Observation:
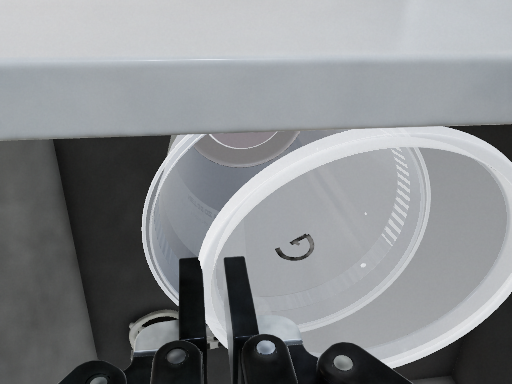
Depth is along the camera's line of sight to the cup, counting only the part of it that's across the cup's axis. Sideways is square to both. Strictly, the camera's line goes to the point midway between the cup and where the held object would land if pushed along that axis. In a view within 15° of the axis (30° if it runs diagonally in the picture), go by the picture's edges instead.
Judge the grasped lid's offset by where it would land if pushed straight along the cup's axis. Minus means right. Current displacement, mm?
-20 mm

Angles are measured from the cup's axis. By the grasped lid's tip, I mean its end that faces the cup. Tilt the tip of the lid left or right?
Left

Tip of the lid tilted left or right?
Right

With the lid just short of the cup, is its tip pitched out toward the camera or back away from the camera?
Out toward the camera

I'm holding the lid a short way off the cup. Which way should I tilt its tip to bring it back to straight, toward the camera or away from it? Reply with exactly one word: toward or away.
away
